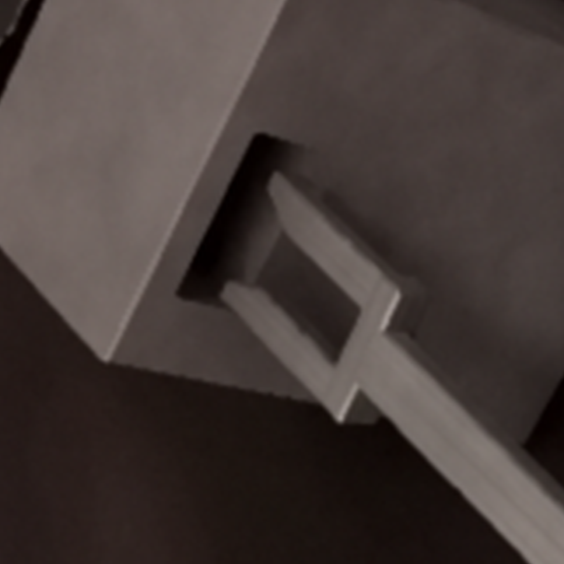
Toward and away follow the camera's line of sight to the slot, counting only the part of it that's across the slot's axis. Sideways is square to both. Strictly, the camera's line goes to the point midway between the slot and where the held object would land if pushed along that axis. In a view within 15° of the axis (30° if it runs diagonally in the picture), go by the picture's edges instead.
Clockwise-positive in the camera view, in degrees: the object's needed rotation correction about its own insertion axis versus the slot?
5°

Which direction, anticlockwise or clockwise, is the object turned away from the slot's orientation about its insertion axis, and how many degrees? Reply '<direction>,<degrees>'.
anticlockwise,5

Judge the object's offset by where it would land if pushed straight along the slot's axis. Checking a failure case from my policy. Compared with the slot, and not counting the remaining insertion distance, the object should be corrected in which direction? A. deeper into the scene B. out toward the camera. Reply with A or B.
B
